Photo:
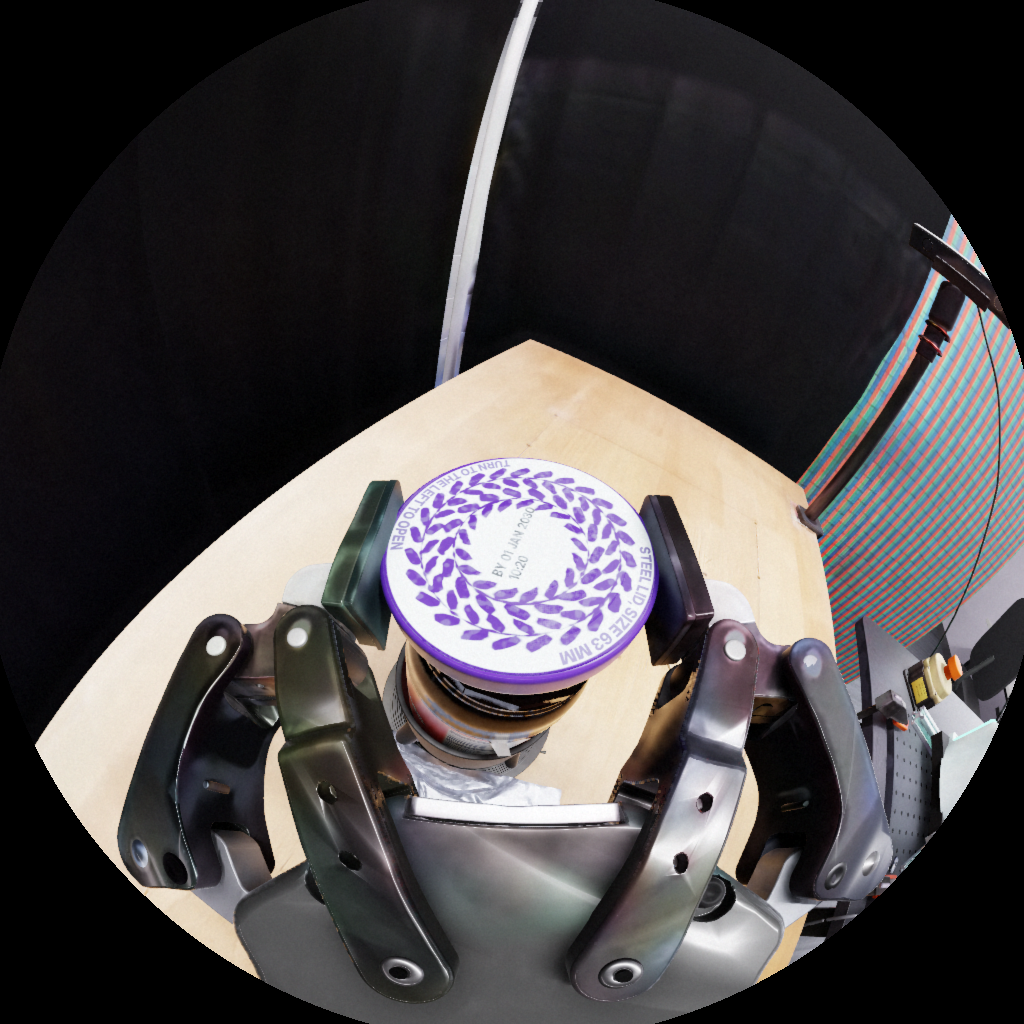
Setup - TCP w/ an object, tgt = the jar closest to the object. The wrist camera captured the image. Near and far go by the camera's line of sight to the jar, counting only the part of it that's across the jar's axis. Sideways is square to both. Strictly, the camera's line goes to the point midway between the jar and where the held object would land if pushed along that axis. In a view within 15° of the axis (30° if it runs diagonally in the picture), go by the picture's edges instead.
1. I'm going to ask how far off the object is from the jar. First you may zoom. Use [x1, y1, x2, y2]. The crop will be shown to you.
[210, 380, 700, 870]
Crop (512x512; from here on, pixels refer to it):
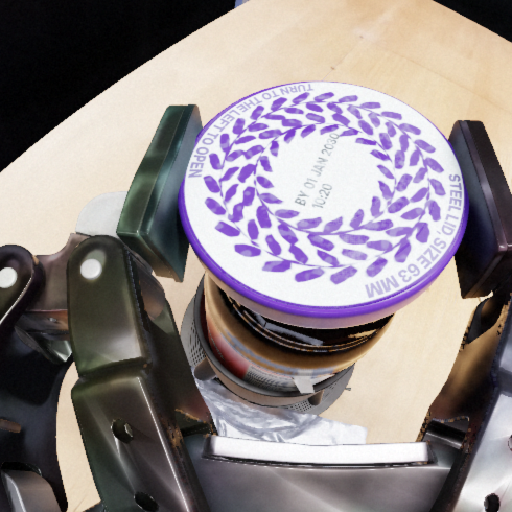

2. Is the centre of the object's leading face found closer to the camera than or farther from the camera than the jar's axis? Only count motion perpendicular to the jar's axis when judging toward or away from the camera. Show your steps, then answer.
Leading end at (323, 195), jar at (323, 241)
Gap along the axis ≈ 24.0 mm
Pushed straight on, it lands at (303, 241)
Its miss has a component of 8.0 px closer to the camera
Scale that way ≈ 2.94 px/mm
Offset = 8.0 / 2.94 = 2.7 mm
=> closer

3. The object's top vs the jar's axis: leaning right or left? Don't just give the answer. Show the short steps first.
Leading end at (323, 195)
10 mm back along its center line: (325, 168)
If it were straight, that would be at (334, 170)
The difference has a component of 8.5 px left
At about 4.55 px/mm, that's 8.5 / 4.55 = 1.9 mm
Its top leans asin(1.9 / 10) = 11° that way, so its leading end points right
=> left

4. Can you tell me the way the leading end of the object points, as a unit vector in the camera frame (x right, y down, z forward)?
[-0.03, 0.71, 0.71]
